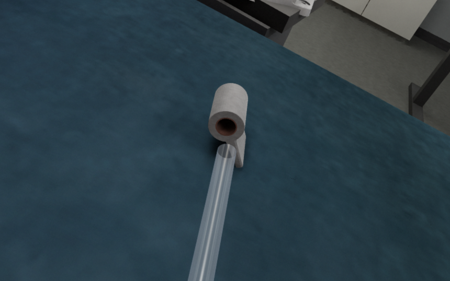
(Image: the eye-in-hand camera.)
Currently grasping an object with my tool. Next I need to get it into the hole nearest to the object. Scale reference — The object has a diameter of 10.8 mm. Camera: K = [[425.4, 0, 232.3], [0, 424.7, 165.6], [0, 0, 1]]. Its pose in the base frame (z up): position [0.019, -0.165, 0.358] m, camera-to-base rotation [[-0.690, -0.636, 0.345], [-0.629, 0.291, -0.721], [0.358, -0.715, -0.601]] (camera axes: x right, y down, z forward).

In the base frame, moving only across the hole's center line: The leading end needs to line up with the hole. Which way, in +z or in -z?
+z
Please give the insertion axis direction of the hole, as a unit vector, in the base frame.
[0.61, -0.80, 0.00]
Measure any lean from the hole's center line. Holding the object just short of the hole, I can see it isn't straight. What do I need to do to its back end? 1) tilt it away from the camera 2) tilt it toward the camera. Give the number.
2
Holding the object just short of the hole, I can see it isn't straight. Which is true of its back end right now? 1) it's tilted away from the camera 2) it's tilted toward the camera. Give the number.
1
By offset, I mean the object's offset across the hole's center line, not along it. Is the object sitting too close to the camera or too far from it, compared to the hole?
Too far
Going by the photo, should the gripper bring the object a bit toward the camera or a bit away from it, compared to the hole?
A bit toward the camera, 2.9 mm.
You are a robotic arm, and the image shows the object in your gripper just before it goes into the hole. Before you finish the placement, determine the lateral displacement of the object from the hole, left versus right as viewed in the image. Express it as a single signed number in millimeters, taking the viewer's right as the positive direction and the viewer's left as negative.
+2.7 mm
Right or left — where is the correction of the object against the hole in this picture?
Left
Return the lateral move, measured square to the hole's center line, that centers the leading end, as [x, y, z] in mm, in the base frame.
[2.6, 2.0, 2.2]
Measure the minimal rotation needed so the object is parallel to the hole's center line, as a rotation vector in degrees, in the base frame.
[4, 3, 0]
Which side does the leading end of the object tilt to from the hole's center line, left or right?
Right
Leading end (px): (226, 151)
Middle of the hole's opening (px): (226, 126)
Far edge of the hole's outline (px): (224, 134)
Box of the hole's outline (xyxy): [216, 118, 235, 134]
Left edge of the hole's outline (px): (216, 125)
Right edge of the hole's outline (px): (235, 128)
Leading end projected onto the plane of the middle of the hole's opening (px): (230, 131)
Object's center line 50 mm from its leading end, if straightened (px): (217, 213)
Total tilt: 5°
